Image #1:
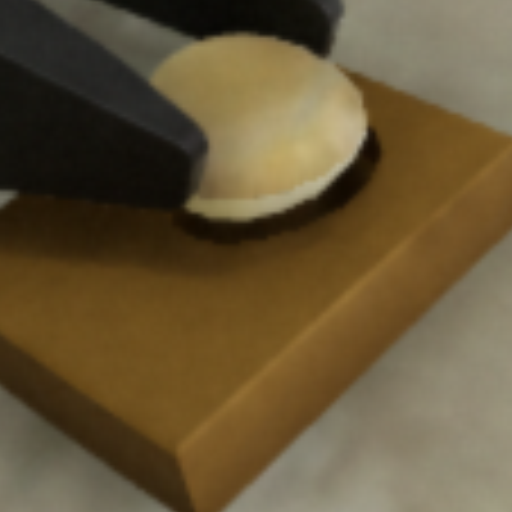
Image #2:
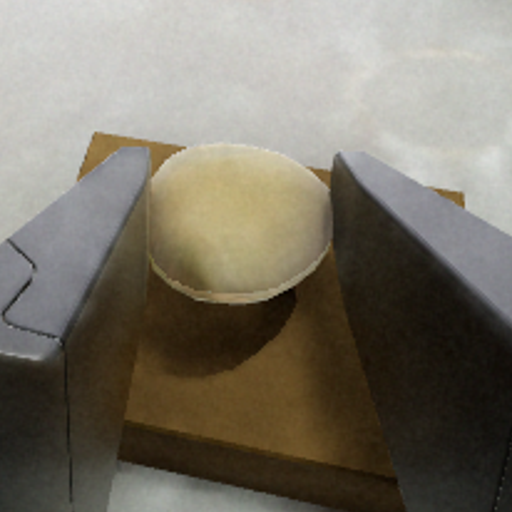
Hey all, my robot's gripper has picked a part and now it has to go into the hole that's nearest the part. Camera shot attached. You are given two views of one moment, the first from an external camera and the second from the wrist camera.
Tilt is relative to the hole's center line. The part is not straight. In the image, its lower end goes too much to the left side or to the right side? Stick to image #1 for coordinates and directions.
left
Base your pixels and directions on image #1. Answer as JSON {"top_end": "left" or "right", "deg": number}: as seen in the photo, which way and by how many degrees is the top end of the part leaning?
{"top_end": "right", "deg": 6.5}
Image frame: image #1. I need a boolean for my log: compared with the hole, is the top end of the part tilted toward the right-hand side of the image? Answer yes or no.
yes
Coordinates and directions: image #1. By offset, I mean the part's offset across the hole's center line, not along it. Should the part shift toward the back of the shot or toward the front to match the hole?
Toward the back
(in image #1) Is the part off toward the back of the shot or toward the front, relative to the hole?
Toward the front
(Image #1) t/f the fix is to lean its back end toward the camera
false
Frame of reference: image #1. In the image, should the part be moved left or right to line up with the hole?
Right
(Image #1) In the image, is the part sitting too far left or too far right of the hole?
Left
